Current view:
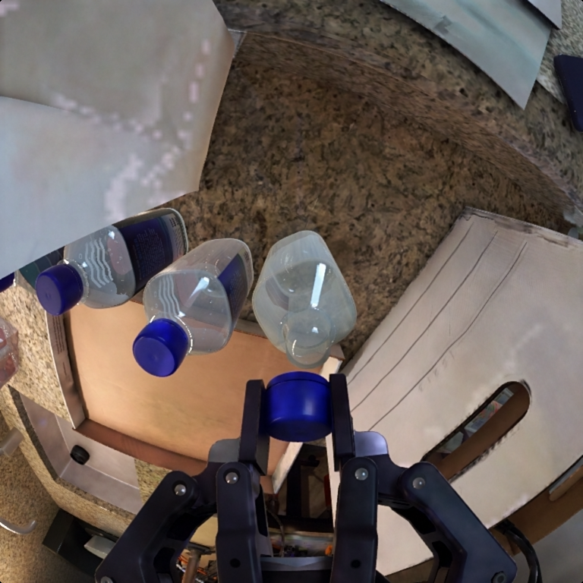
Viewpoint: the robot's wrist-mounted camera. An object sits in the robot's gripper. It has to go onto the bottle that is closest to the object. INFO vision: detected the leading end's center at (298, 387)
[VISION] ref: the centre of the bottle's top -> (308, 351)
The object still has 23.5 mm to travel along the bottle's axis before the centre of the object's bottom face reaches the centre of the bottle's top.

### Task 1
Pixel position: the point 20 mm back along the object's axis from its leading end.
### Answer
(299, 428)

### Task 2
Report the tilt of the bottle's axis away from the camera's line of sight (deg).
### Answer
33.2°

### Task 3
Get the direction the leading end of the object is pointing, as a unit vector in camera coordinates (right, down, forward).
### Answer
[0.00, -0.65, 0.76]

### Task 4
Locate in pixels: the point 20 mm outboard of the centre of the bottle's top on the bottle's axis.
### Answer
(310, 375)

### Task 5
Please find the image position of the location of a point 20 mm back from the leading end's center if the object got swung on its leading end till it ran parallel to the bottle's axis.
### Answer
(298, 420)

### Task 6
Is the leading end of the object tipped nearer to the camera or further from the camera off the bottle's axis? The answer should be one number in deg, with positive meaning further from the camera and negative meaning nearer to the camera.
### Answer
-19.2

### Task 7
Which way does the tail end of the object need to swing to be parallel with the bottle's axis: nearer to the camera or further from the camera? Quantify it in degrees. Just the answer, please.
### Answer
nearer, 19.2°

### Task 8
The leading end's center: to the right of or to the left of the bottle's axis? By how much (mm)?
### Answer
left, 5.4 mm

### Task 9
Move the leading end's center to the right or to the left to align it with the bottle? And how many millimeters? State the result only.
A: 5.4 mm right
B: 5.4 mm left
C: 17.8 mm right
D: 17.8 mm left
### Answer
A

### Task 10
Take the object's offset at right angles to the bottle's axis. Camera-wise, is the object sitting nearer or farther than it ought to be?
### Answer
farther

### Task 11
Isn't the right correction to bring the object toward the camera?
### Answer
Yes
